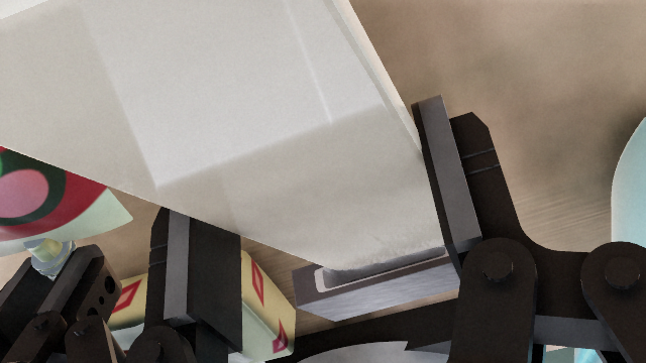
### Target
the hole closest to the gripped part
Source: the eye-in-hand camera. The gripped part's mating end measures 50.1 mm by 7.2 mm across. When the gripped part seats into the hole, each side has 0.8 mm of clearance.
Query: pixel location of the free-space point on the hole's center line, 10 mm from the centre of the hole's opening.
(372, 256)
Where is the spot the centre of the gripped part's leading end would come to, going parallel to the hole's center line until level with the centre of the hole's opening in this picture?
(415, 257)
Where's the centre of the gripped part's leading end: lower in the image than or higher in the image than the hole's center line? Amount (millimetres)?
0.2 mm higher
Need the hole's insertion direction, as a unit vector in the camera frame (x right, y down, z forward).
[0.44, 0.33, 0.83]
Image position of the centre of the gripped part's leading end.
(401, 247)
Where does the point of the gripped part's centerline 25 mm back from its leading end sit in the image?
(387, 236)
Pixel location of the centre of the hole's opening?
(381, 262)
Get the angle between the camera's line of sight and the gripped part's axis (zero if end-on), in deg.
13
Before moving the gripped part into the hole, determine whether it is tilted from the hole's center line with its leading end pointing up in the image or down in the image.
Up
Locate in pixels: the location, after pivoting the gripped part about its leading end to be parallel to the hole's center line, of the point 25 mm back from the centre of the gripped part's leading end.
(374, 228)
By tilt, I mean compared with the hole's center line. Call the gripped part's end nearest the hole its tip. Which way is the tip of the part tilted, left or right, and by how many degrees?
Left, 9 degrees
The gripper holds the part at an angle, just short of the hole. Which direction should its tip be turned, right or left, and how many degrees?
Right, 9 degrees
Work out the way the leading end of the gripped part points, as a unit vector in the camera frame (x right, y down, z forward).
[0.29, 0.22, 0.93]
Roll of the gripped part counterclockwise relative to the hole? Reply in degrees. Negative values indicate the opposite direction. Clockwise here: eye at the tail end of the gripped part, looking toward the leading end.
0
